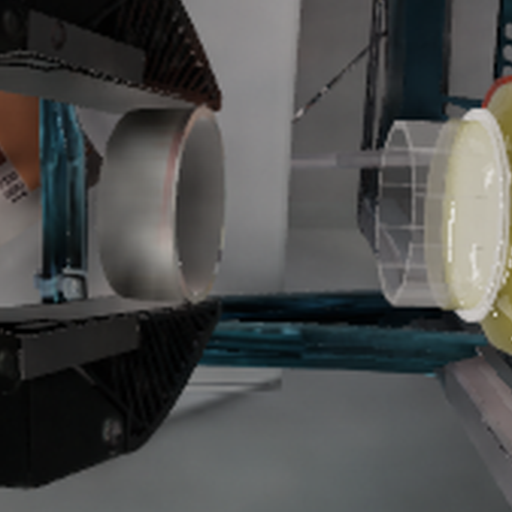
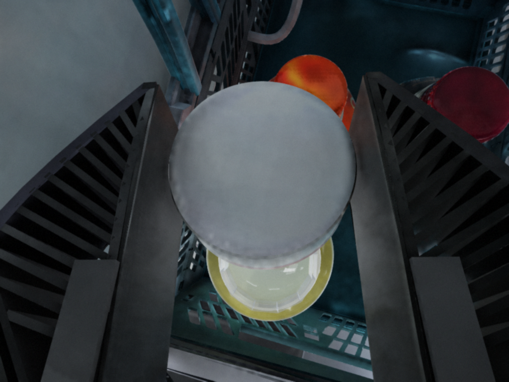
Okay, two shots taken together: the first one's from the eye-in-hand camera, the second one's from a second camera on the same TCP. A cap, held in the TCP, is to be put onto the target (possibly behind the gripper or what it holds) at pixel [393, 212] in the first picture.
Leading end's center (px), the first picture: (202, 205)
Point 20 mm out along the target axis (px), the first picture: (282, 209)
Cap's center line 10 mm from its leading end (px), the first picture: (155, 204)
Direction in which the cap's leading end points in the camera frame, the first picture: [1.00, 0.04, 0.04]
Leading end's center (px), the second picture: (264, 187)
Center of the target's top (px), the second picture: (267, 263)
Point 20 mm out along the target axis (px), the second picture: (265, 272)
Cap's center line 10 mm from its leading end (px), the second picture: (262, 171)
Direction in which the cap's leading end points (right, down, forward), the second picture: [0.06, 0.35, 0.94]
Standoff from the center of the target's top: 34 mm
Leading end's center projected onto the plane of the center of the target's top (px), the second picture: (268, 196)
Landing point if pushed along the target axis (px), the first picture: (370, 209)
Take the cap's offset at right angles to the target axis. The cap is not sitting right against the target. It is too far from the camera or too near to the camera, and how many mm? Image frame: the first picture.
Too far from the camera, by 23 mm.
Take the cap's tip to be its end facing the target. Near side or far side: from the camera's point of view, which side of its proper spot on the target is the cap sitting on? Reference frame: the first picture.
Far side
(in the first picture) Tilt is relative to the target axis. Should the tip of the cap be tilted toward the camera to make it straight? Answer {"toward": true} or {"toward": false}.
{"toward": false}
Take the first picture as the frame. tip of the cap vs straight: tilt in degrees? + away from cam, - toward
-16°
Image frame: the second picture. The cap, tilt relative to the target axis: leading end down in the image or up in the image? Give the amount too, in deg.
16 degrees down
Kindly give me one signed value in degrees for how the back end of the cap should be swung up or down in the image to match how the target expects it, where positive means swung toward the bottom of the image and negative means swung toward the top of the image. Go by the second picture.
+16°
